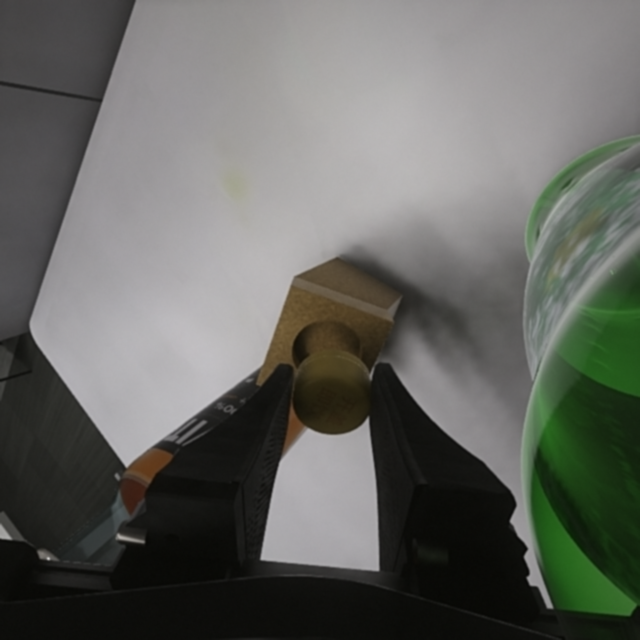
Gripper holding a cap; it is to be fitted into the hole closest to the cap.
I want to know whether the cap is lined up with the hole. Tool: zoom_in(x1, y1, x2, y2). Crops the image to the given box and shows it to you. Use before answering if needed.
zoom_in(260, 300, 430, 470)
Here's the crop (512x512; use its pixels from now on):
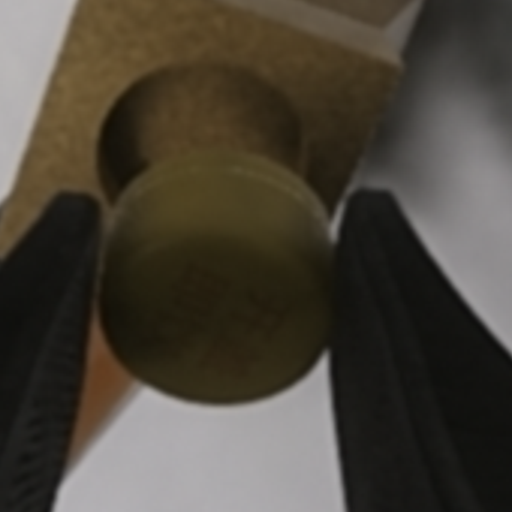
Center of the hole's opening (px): [201, 160]
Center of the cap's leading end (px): [219, 242]
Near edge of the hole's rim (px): [197, 59]
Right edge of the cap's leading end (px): [333, 243]
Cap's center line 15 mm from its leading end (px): [215, 317]
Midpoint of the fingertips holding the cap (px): [219, 265]
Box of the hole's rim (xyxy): [96, 60, 307, 253]
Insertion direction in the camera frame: [0.01, -0.32, 0.95]
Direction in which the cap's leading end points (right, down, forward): [0.07, -0.47, 0.88]
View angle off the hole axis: 24 deg
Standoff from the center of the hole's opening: 27.8 mm
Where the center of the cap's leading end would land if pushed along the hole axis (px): [215, 160]
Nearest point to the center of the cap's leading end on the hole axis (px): [203, 242]
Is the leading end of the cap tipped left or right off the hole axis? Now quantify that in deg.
Right, 4 deg
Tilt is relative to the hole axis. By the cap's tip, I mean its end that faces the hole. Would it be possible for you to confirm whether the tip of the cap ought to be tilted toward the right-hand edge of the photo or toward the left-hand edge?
It ought to be tilted toward the left-hand edge.
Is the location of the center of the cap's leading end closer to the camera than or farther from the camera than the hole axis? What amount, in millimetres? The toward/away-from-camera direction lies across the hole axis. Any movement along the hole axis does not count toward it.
Farther, 0.2 mm
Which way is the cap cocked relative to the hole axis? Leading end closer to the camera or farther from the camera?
Closer
